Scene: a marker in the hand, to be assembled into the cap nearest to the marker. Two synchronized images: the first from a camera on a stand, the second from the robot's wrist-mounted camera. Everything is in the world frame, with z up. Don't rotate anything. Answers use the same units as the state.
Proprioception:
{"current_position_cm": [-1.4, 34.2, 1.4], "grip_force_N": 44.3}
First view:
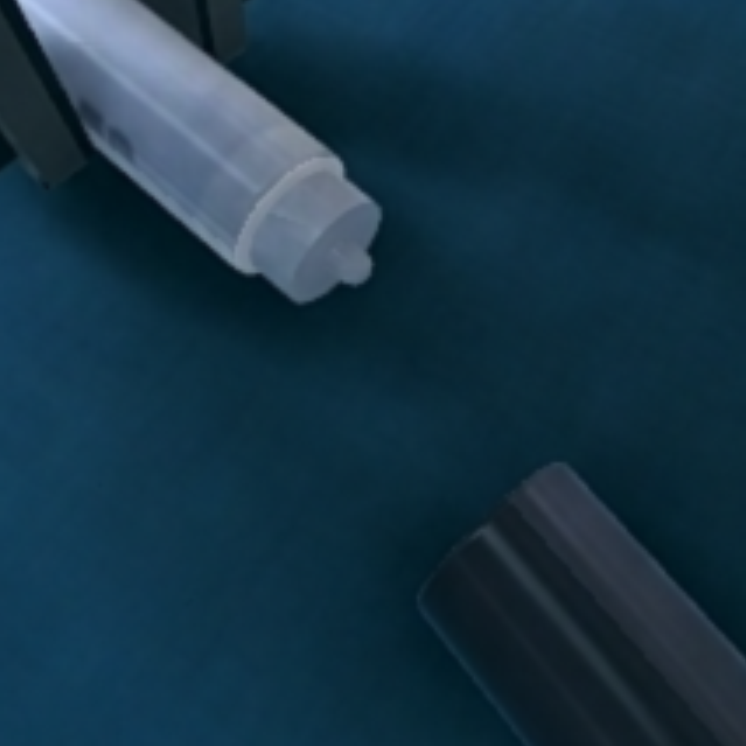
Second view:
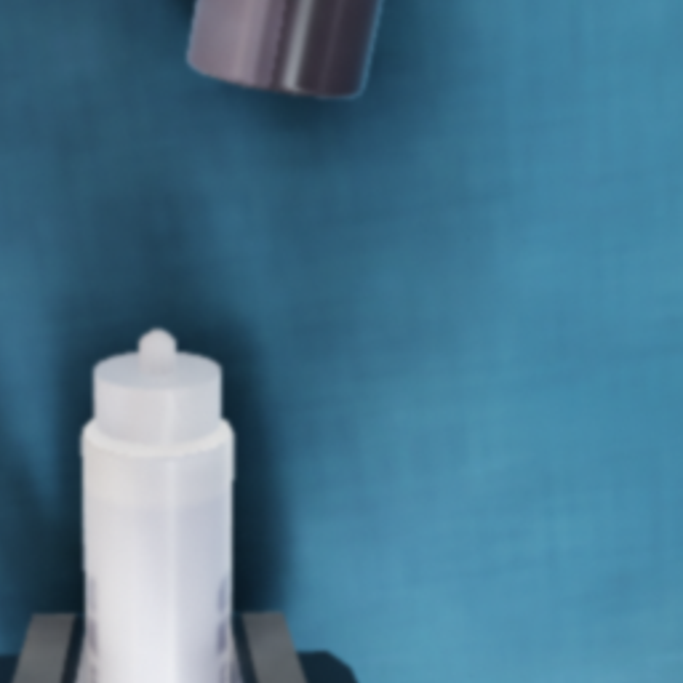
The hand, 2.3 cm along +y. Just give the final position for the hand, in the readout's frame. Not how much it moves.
[-1.4, 36.5, 1.4]
